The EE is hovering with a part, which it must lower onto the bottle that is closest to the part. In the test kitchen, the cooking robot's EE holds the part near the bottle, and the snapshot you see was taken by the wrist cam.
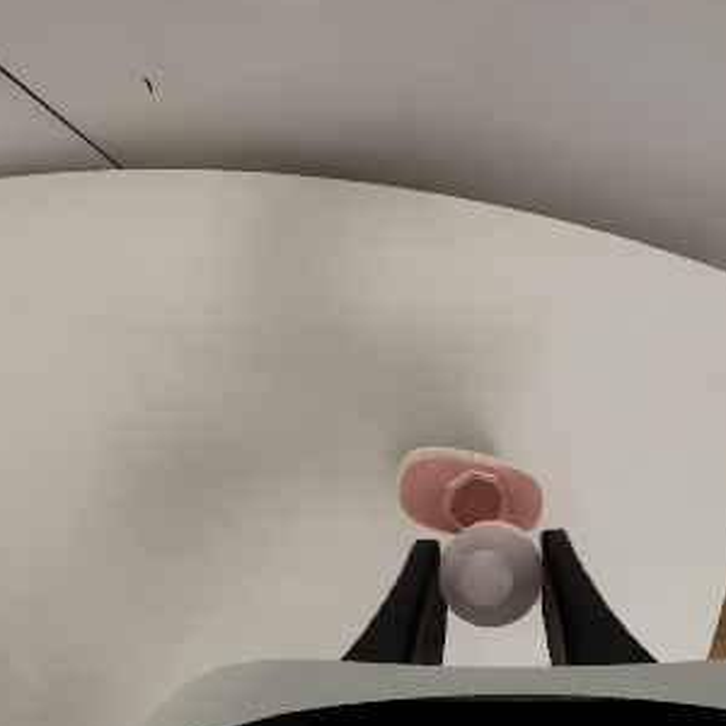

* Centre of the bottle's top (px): (480, 508)
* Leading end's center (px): (493, 567)
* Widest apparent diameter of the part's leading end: 96 px
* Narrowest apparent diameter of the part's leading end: 93 px
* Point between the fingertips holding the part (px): (491, 559)
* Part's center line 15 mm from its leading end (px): (489, 578)
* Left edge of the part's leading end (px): (445, 567)

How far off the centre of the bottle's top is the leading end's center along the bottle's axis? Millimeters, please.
Unclear from nearly end-on: about 5 to 22 mm. A side view would settle it.
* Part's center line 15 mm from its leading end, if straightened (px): (501, 583)
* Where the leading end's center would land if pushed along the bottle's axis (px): (487, 557)

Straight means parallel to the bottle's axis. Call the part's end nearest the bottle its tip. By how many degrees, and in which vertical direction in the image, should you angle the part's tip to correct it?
4° up

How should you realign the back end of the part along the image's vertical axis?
Tilt it down

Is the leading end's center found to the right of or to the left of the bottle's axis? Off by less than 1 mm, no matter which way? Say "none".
Right

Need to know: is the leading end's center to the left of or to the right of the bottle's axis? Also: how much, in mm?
Right, 2.3 mm

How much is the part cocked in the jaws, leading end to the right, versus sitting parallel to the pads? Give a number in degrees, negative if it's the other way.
2

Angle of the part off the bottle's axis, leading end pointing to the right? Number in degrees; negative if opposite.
10

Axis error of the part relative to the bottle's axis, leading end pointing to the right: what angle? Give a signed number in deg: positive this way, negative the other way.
10

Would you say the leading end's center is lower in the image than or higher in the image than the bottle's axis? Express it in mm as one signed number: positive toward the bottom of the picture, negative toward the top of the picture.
14.3
